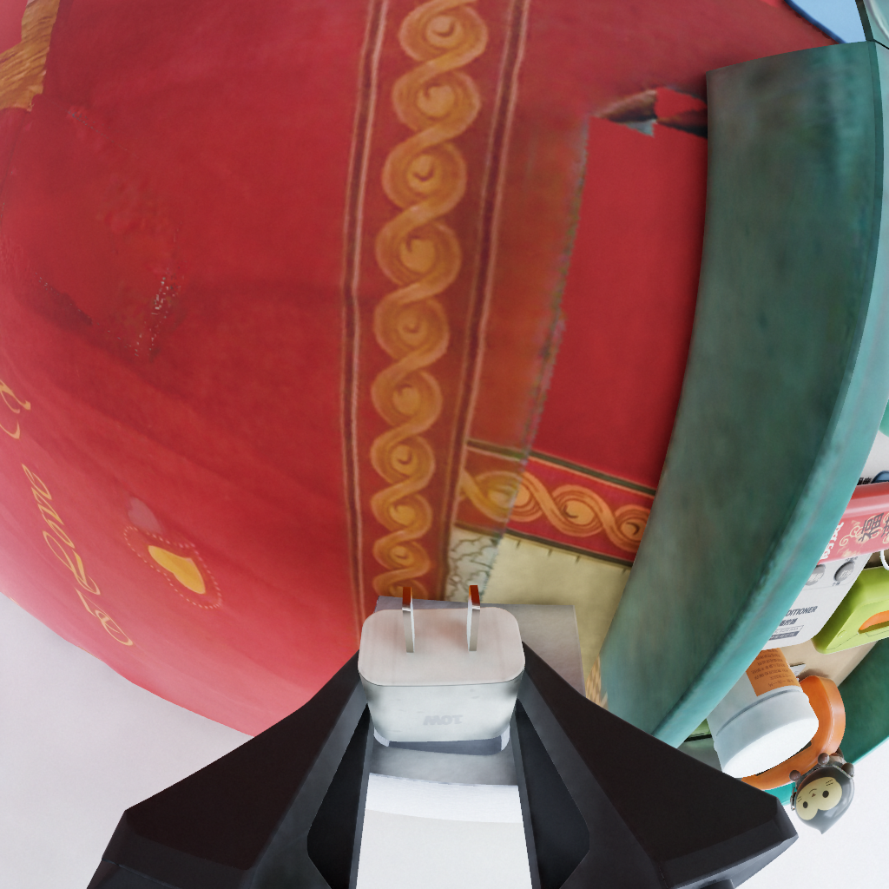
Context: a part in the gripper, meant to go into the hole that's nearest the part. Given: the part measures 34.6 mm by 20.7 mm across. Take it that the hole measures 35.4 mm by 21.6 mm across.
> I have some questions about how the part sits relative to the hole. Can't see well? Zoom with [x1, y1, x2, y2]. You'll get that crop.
[300, 520, 570, 790]
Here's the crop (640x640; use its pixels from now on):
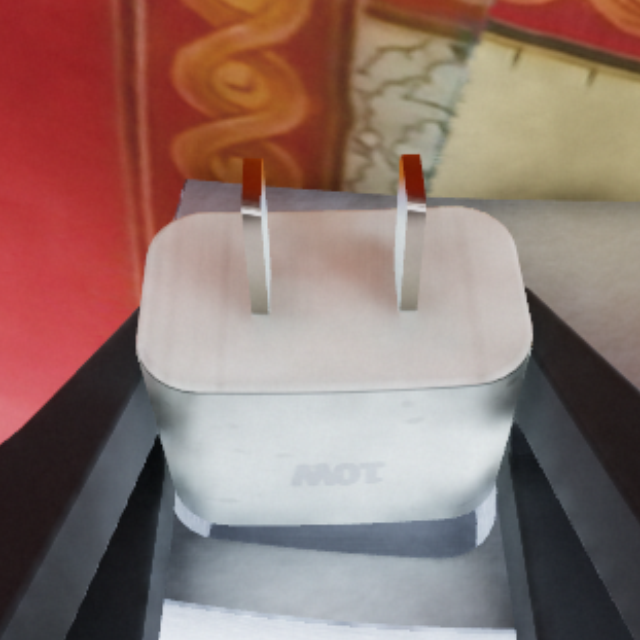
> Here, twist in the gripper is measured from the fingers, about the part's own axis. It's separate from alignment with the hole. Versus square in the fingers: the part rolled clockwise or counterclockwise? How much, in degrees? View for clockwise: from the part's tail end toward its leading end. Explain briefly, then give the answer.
Across its leading end, its midline runs from [177, 446] to [489, 438]
Square in the fingers, that would run from [177, 443] to [490, 441]
So it's rolled about 1° counterclockwise
Final answer: counterclockwise, 1 degree
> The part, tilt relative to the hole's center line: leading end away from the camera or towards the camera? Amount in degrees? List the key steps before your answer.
If it were straight, the part would be seen about 26° from end-on
It's seen about 27° from end-on
Its tail end leans 27 - 26 = 1° away from the camera, so its leading end points towards the camera
Final answer: towards, 1 degree
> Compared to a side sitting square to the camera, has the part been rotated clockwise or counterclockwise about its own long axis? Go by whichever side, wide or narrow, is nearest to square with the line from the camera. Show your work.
Across its leading end, its midline runs from [177, 446] to [489, 438]
Square to the camera, that would run from [177, 442] to [490, 441]
So it's rolled about 2° counterclockwise
Final answer: counterclockwise
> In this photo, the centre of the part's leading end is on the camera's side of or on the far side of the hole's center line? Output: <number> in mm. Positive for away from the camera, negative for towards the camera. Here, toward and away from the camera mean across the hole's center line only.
1.6
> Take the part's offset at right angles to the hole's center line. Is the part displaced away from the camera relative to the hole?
Yes
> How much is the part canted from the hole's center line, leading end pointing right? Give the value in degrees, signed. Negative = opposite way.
-1
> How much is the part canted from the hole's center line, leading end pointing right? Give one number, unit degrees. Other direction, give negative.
-1
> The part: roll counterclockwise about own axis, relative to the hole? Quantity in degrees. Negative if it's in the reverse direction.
8
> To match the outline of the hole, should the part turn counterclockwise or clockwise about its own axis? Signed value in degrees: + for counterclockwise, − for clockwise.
-8
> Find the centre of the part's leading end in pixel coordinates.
[334, 446]
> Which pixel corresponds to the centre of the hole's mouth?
[336, 465]
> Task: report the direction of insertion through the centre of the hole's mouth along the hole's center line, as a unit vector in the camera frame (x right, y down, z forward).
[0.02, 0.87, 0.49]
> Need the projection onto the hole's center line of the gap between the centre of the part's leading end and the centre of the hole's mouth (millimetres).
2.0 mm
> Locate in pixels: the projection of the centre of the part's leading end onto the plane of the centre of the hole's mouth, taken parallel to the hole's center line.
[334, 454]
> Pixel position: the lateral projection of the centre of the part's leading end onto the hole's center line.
[335, 458]
